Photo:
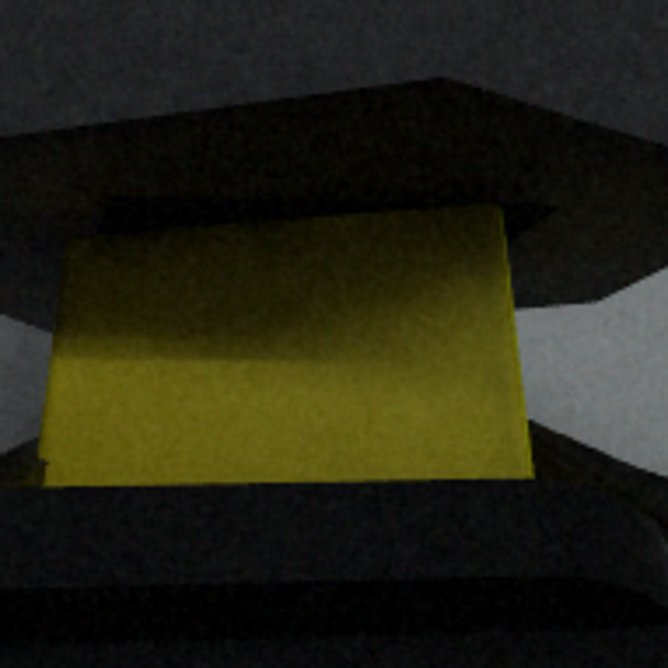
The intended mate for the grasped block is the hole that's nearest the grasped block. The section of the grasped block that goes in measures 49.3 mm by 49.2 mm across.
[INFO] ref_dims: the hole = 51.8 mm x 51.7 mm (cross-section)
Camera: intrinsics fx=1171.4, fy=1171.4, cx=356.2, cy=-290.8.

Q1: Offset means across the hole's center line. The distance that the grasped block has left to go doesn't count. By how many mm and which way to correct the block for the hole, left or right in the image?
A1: 1 mm left

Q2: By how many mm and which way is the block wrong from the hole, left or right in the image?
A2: 1 mm right

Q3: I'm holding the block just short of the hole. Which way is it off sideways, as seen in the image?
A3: Right.

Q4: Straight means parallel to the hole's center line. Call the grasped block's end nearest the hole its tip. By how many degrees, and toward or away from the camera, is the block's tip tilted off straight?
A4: 8 degrees, away from the camera.

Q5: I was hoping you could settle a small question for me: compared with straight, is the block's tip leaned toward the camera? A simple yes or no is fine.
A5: No

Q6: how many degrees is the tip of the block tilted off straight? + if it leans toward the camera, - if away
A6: -8°

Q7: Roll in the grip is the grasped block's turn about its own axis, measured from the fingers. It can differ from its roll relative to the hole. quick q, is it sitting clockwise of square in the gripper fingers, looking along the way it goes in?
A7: no

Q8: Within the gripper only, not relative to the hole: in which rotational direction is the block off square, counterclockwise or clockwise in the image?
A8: Counterclockwise

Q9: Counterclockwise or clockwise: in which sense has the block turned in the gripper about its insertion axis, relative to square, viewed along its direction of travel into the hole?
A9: Counterclockwise

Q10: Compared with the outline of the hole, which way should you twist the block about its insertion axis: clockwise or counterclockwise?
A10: Twist it clockwise.
